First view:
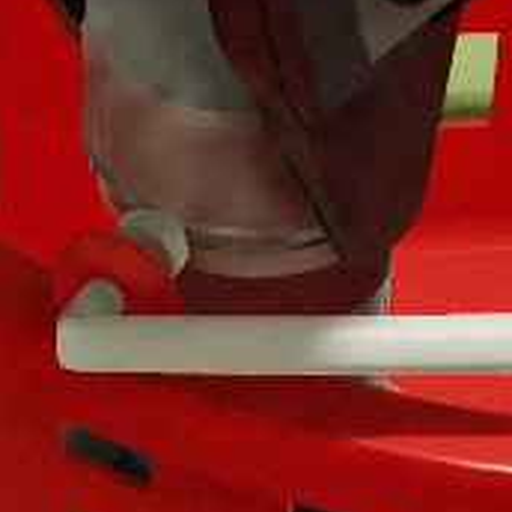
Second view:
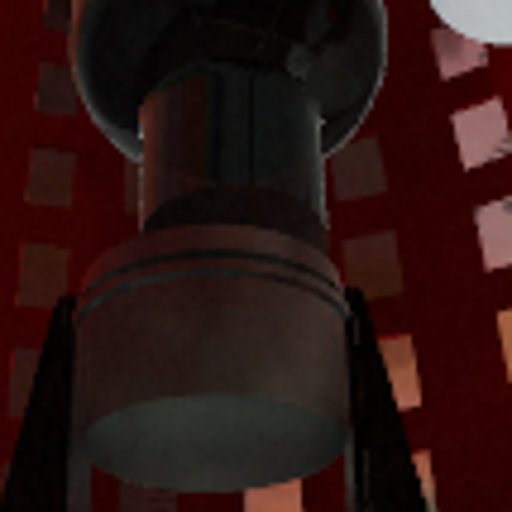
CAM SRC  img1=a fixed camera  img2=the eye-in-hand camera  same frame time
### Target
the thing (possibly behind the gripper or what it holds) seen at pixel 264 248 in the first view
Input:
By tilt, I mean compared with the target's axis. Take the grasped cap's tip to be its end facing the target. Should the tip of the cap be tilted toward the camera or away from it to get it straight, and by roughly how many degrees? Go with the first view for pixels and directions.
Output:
Toward the camera, 6°

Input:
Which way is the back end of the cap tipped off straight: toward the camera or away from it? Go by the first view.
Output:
The back end is tipped toward the camera.

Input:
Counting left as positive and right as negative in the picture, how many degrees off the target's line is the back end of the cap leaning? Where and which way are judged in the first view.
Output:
6°

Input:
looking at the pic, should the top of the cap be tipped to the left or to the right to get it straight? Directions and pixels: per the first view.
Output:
right

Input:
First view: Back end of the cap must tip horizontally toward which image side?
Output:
Right

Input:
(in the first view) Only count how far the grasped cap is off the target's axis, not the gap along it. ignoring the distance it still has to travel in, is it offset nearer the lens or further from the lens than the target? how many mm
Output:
further from the lens, 3 mm

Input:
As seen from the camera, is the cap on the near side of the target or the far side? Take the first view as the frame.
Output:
far
